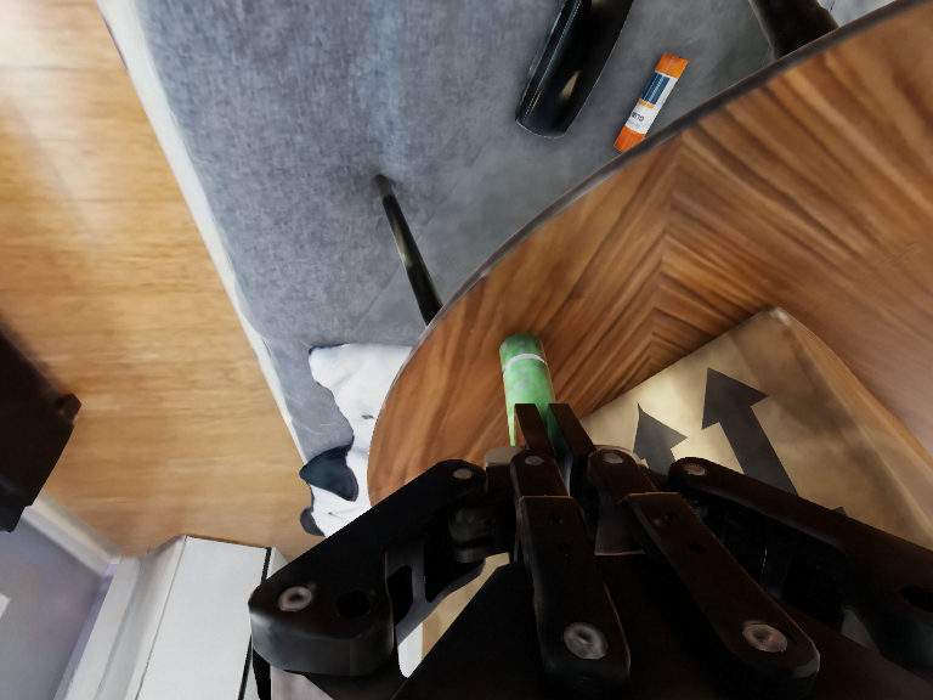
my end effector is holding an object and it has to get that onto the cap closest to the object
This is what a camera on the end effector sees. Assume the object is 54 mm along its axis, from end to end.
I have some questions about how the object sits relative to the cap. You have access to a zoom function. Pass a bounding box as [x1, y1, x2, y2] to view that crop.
[460, 310, 590, 440]
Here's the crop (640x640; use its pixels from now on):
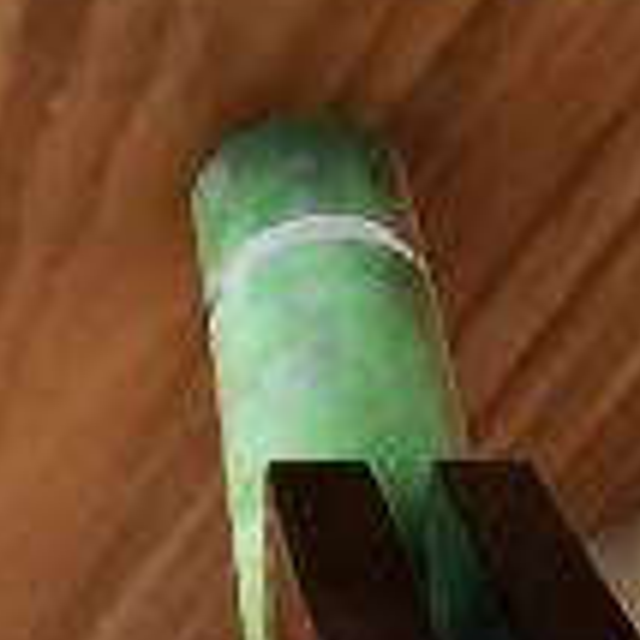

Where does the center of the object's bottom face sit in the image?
(317, 279)

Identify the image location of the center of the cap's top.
(312, 262)

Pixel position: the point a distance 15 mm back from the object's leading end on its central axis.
(341, 416)

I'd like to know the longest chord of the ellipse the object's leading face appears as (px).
200 px

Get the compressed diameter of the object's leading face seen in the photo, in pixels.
142 px

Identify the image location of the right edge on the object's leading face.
(417, 261)

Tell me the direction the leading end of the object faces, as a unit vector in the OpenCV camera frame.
[-0.04, -0.67, 0.74]

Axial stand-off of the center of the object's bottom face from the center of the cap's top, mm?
3 mm

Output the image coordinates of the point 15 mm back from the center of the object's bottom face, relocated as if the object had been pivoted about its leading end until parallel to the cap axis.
(345, 424)

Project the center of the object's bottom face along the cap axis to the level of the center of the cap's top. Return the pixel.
(311, 249)

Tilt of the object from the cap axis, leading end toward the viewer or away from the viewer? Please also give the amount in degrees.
Away, 4 deg

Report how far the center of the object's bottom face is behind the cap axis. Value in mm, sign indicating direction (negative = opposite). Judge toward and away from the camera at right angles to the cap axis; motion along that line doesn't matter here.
-2
